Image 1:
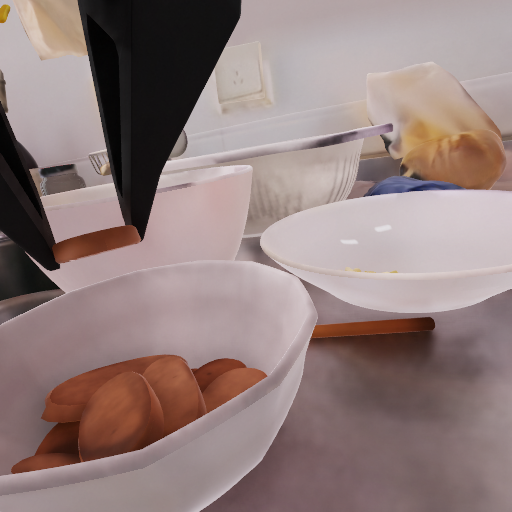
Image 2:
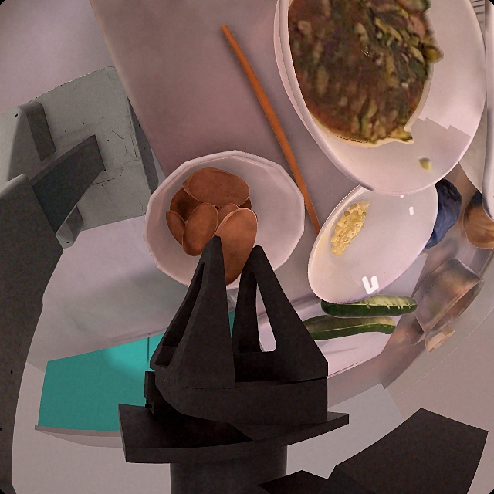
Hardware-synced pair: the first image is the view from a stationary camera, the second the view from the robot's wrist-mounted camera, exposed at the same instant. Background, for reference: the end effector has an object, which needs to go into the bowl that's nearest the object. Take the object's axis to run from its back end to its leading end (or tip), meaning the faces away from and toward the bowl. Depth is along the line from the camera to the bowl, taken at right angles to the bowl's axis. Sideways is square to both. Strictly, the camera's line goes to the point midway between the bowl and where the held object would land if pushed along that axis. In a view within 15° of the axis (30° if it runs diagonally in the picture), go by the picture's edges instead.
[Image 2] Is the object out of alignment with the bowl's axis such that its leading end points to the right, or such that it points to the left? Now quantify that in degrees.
Left, 7 deg
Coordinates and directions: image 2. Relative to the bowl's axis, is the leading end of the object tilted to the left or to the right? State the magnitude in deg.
Left, 7 deg
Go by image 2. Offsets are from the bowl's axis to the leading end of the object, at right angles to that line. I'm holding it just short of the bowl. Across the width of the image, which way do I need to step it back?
To the right.
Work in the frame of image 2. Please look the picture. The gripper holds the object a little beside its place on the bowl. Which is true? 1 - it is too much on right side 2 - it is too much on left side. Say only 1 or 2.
2
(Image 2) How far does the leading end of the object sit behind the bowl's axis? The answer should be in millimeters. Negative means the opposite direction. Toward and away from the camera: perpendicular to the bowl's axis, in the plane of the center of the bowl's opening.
-6.7
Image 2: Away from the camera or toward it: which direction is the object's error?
Toward the camera.
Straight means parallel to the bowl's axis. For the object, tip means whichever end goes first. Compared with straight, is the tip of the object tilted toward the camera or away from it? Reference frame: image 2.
The tip is tilted 10° away from the camera.
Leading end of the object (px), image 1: [99, 253]
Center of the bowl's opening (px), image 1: [138, 319]
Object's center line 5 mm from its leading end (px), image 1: [94, 238]
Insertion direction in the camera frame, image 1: [0.15, 0.94, 0.30]
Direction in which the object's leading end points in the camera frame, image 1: [0.25, 0.96, 0.12]
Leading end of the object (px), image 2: [229, 249]
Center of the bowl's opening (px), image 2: [228, 234]
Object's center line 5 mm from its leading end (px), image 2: [231, 253]
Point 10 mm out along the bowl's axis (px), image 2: [230, 243]
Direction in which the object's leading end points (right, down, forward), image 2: [-0.31, -0.43, 0.85]
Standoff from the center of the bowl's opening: 24.0 mm
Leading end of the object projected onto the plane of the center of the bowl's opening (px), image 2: [223, 227]
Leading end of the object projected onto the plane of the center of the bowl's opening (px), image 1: [119, 320]
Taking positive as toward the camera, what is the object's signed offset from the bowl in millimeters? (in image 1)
-4.0 mm
